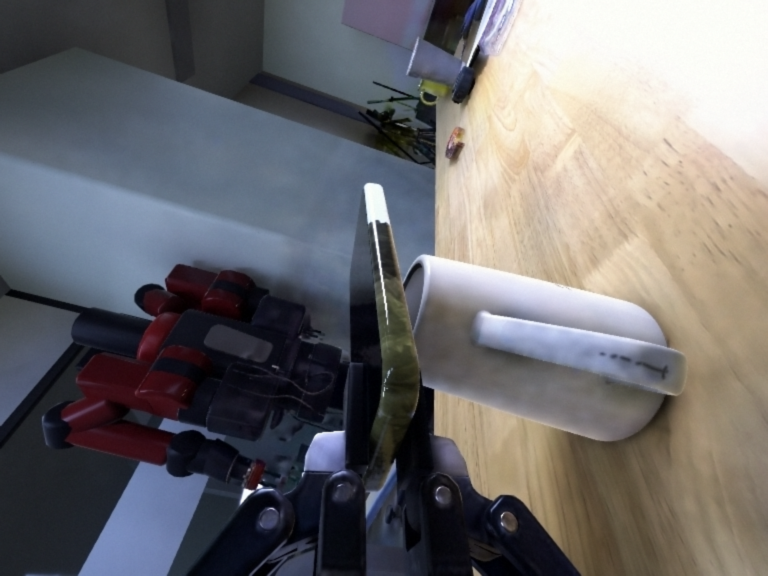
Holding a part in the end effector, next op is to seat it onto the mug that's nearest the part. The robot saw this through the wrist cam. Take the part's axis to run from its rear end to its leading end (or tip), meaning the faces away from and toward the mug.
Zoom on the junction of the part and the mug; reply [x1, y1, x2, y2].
[180, 146, 610, 576]
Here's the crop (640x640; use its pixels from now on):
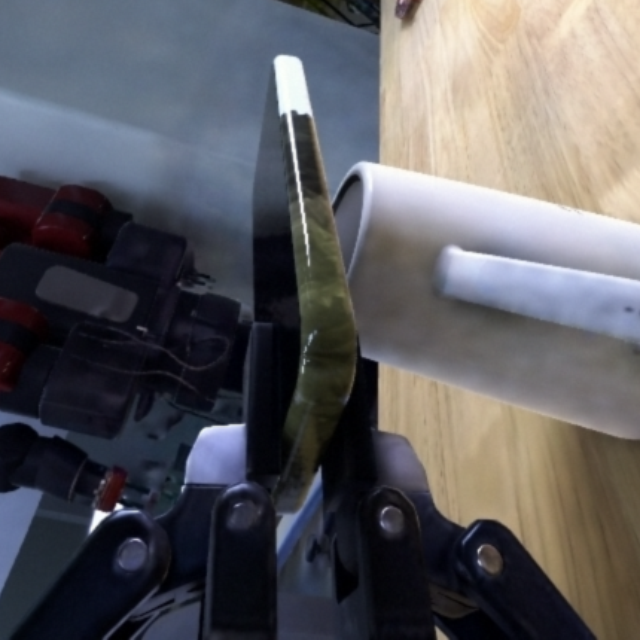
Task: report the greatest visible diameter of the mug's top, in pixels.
184 px
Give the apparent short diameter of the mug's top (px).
40 px
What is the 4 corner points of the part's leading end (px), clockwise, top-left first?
[303, 52], [371, 361], [302, 521], [276, 193]
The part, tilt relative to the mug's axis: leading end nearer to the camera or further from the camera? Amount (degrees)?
further, 2 deg
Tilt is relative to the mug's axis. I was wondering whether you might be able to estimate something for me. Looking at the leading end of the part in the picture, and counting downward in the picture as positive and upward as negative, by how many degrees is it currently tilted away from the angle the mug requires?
-11°
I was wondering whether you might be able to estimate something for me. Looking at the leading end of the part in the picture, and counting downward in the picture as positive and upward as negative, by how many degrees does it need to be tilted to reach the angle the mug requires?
+11°
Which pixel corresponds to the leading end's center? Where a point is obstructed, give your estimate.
[302, 239]
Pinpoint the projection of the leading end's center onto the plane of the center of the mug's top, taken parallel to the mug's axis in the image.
[344, 250]
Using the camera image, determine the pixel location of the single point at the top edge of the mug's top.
[357, 160]
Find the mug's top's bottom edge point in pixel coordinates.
[308, 337]
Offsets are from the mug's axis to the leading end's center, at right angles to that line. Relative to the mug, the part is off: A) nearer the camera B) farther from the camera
A
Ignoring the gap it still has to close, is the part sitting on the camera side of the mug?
Yes
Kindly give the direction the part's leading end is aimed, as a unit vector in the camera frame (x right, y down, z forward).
[0.98, 0.09, 0.18]
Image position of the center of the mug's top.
[333, 248]
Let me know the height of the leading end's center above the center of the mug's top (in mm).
14.9 mm
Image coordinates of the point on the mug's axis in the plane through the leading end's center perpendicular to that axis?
[295, 238]
